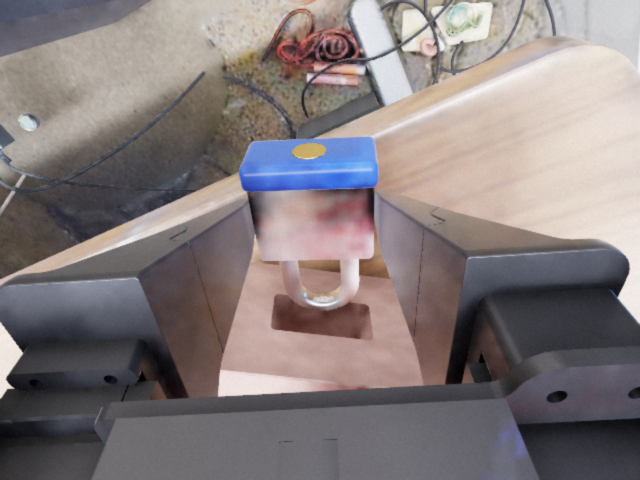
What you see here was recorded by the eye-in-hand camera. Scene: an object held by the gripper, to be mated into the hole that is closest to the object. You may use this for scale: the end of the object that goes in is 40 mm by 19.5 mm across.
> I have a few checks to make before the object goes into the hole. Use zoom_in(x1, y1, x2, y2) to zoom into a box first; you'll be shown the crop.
zoom_in(190, 100, 460, 370)
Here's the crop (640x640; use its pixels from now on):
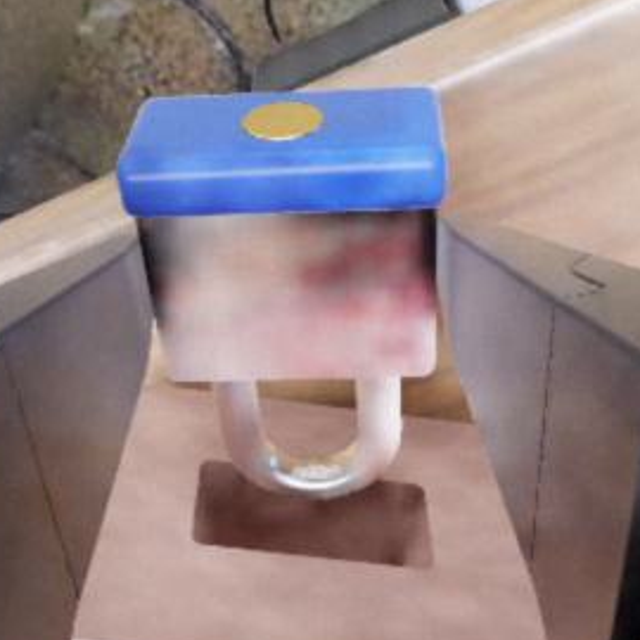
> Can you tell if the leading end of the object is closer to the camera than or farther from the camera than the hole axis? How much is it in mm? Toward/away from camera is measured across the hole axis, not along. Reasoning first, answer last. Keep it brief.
Leading end at (315, 493), hole at (313, 512)
Gap along the axis ≈ 4.0 mm
Pushed straight in, it lands at (312, 509)
Its miss has a component of 2.1 px farther from the camera
Scale that way ≈ 3.93 px/mm
Offset = 2.1 / 3.93 = 0.5 mm
Final answer: 0.5 mm farther
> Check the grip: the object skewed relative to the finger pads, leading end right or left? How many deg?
0°
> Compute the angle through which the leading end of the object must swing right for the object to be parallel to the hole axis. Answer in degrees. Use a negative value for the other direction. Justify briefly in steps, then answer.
Leading end at (315, 493)
50 mm back along its center line: (294, 252)
If it were straight, that would be at (368, 243)
The difference has a component of 69.8 px left
At about 6.86 px/mm, that's 69.8 / 6.86 = 10.2 mm
Its tail end leans asin(10.2 / 50) = 12° that way, so its leading end points right
Final answer: -12
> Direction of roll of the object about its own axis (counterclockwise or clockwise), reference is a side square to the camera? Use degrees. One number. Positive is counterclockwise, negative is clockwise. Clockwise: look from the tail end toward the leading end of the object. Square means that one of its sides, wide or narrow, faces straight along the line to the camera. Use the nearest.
-6
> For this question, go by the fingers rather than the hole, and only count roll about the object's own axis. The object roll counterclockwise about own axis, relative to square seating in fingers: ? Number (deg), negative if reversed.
-4
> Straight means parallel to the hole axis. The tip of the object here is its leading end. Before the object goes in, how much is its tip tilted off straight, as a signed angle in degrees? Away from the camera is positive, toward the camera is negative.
+6°
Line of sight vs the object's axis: 44°
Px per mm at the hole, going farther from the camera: 3.9
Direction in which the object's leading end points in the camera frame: [0.07, 0.79, 0.61]
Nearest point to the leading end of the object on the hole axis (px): (317, 495)
